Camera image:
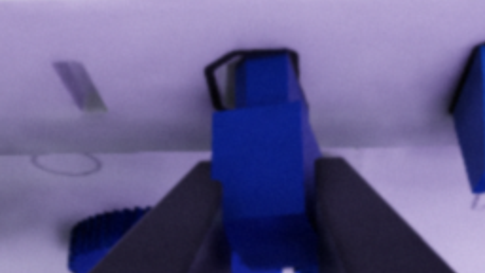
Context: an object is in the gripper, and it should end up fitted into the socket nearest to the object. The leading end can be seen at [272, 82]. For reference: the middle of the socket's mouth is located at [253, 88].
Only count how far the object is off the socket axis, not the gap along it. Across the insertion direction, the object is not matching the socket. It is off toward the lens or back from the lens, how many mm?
Toward the lens, 3.2 mm.
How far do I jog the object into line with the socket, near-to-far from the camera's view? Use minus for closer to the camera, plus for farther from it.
+3.2 mm
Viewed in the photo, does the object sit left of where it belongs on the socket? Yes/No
No
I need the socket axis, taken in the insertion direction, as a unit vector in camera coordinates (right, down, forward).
[0.01, -0.92, 0.38]
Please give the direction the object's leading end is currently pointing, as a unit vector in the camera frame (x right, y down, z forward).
[0.00, -0.90, 0.43]
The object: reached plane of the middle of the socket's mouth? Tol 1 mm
Yes
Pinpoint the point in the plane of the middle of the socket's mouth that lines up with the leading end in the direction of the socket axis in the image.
[272, 78]
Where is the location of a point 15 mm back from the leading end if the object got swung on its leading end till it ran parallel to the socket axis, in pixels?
[272, 174]
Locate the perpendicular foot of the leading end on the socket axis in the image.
[253, 92]
